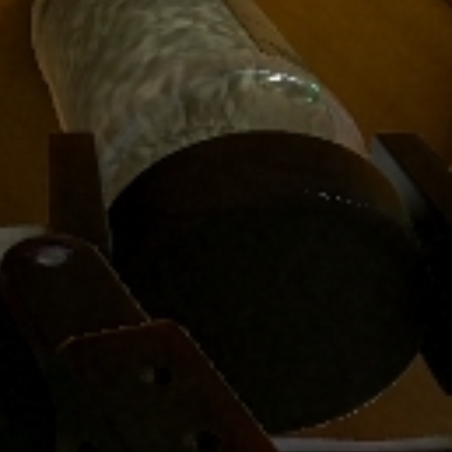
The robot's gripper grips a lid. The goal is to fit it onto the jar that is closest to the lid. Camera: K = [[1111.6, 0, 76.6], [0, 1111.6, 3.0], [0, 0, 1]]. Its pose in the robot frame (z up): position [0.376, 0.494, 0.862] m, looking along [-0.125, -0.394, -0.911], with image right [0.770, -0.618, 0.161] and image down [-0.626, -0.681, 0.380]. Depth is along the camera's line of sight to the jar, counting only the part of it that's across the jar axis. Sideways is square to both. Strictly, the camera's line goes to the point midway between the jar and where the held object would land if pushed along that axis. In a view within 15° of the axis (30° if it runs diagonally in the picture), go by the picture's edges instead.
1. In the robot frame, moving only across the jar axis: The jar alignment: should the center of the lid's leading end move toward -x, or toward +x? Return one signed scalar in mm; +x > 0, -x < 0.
1.3
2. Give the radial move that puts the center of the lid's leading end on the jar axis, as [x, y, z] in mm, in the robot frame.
[1.3, -0.4, 0.0]
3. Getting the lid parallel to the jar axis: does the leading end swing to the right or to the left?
left
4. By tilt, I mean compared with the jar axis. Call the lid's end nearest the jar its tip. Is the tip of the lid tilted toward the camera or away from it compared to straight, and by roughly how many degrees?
Toward the camera, 3°
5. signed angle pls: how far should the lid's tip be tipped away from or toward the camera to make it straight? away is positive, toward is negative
+3°
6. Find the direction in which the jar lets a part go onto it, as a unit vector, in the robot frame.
[0.00, 0.00, -1.00]
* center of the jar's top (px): x=233, y=205
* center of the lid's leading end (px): x=250, y=257
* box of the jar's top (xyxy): [91, 75, 371, 323]
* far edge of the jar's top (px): x=285, y=305
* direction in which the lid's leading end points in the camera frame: [-0.03, -0.50, 0.87]
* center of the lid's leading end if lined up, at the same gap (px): x=259, y=253
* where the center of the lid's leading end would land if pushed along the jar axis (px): x=225, y=209
